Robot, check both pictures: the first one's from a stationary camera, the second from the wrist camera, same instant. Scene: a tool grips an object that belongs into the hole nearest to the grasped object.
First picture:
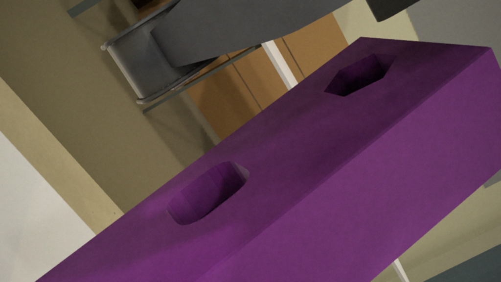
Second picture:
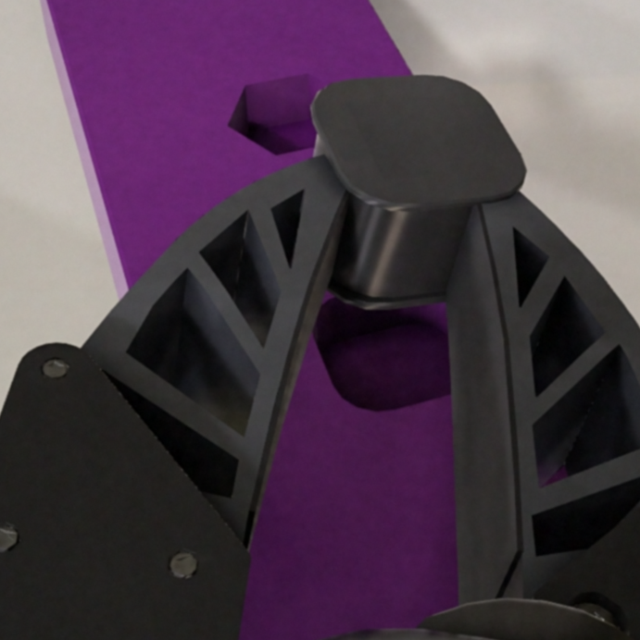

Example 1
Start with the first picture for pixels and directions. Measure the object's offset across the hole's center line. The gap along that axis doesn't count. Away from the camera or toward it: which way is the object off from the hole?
toward

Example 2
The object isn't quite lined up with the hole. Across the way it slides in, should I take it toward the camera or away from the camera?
away

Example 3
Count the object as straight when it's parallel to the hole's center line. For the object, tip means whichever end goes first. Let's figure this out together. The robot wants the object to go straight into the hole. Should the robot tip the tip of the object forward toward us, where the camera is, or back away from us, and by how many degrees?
Back away from us, 10 degrees.

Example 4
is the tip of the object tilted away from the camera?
no

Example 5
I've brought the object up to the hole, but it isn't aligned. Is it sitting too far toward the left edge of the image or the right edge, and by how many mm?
The right edge, 12.0 mm

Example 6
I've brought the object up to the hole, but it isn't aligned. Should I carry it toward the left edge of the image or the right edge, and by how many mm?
The left edge, 12.0 mm

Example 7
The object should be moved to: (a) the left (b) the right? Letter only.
a
